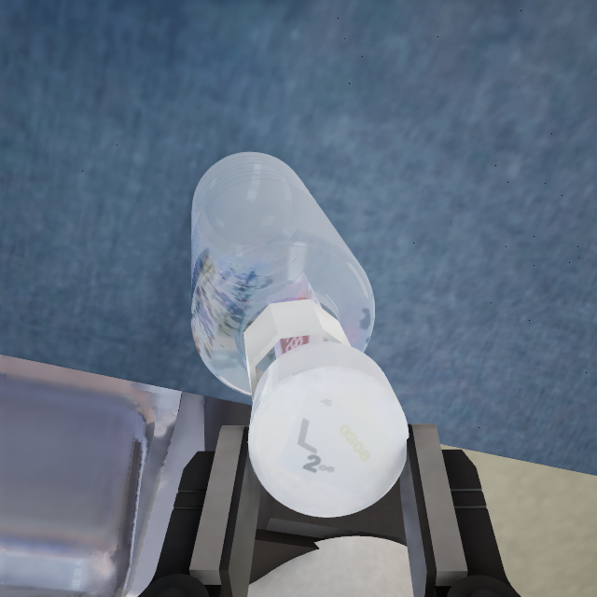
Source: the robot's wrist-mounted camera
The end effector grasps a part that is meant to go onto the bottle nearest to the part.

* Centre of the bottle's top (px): [304, 377]
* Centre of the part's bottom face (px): [322, 407]

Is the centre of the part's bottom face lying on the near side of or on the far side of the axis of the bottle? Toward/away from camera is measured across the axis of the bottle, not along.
Far side

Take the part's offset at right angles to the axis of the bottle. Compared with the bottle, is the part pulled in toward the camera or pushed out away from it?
Pushed out
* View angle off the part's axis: 21 degrees
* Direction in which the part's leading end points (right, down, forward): [-0.02, -0.19, 0.98]
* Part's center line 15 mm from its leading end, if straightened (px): [335, 446]

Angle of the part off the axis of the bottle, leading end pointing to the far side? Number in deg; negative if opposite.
+14
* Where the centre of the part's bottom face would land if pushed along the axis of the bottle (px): [317, 389]

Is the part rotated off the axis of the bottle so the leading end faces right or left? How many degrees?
Right, 3 degrees
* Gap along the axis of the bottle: 8.2 mm
